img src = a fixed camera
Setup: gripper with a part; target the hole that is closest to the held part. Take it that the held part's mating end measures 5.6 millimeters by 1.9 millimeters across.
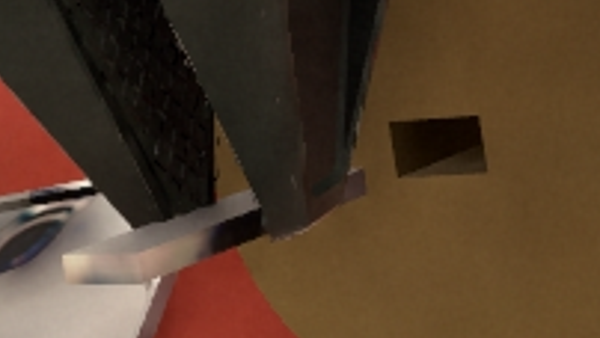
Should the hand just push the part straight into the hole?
Not yet. Tilt the part's rear end 4.5° farther from the camera, pivoting on its leading end. Then slide it straight in.
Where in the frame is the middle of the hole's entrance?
(437, 147)
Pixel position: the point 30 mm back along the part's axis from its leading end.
(104, 266)
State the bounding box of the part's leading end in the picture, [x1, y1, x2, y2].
[312, 164, 371, 192]
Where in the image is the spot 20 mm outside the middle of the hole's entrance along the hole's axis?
(290, 205)
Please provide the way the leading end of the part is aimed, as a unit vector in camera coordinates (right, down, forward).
[0.49, -0.14, 0.86]
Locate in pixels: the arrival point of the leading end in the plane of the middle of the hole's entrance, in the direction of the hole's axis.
(439, 140)
